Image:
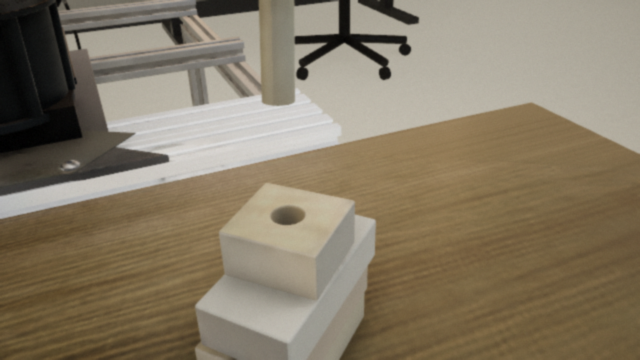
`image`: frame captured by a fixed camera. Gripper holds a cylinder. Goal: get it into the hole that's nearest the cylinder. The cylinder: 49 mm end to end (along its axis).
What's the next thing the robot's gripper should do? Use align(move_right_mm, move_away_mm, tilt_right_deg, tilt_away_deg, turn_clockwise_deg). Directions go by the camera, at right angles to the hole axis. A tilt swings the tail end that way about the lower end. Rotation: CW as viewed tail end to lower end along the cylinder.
align(0.6, -4.9, -3, -7, 0)
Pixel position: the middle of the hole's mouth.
(287, 214)
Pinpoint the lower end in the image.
(278, 101)
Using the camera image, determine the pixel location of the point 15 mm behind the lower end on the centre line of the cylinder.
(277, 43)
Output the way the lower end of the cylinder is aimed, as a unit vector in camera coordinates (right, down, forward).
[-0.01, 0.92, 0.39]
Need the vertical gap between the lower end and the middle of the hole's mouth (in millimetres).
32.6
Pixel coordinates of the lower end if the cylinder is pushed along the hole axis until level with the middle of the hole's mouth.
(285, 205)
